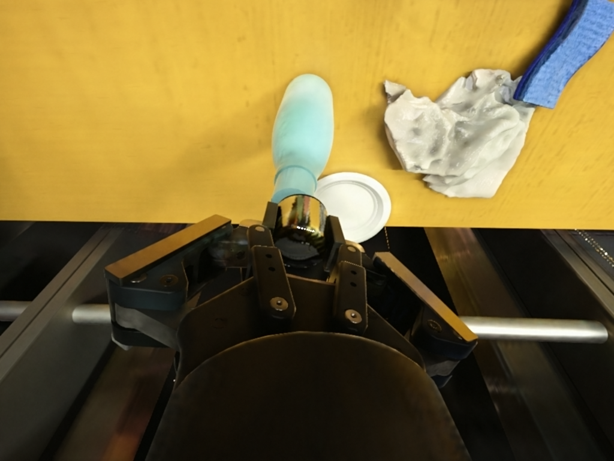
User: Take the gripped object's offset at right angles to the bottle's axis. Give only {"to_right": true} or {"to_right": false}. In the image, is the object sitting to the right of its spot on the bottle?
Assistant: {"to_right": true}

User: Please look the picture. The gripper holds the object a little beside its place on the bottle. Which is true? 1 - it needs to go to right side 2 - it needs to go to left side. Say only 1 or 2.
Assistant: 2

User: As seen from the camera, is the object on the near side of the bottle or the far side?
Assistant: near
